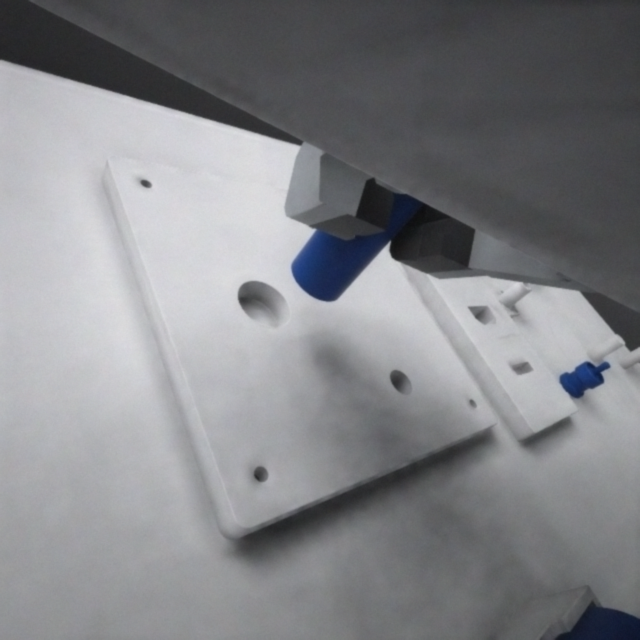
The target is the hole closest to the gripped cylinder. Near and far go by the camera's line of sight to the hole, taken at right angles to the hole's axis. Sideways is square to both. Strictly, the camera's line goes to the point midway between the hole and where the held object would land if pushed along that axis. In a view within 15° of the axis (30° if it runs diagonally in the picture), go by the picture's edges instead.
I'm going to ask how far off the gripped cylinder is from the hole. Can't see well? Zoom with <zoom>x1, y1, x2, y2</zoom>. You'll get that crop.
<zoom>180, 190, 380, 390</zoom>
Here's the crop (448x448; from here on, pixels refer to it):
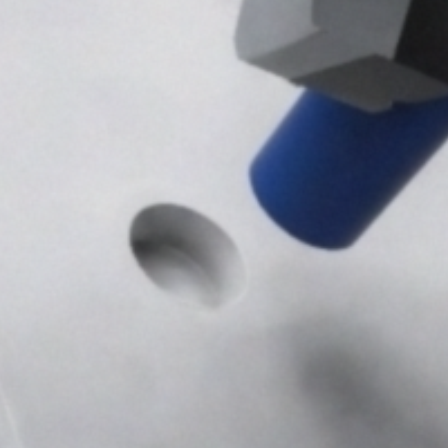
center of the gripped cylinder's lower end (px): (304, 201)
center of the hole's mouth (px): (190, 254)
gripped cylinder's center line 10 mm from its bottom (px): (351, 144)
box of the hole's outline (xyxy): [130, 203, 247, 306]
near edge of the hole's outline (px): (162, 288)
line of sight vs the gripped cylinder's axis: 56°
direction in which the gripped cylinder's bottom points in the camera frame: [-0.53, 0.59, 0.61]
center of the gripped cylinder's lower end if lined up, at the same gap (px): (257, 166)
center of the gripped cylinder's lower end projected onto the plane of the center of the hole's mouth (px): (234, 285)
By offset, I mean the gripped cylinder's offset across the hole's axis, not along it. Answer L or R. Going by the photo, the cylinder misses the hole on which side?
R
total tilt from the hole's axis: 0°
